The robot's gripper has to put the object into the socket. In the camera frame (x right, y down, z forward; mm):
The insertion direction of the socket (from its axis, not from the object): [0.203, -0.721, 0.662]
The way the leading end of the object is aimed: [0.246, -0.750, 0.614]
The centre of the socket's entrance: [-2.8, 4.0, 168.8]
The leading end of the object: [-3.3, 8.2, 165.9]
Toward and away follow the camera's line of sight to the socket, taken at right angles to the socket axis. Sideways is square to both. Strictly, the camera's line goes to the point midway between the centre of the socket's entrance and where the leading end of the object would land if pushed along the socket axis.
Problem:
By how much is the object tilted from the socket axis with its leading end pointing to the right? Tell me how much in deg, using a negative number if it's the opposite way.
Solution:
1.9

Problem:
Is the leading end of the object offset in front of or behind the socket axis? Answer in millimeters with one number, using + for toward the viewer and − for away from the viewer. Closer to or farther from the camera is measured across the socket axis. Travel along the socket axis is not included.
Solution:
-0.6

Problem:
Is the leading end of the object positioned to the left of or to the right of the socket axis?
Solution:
right

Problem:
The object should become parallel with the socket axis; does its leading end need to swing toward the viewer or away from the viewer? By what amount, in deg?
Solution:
away, 3.6°
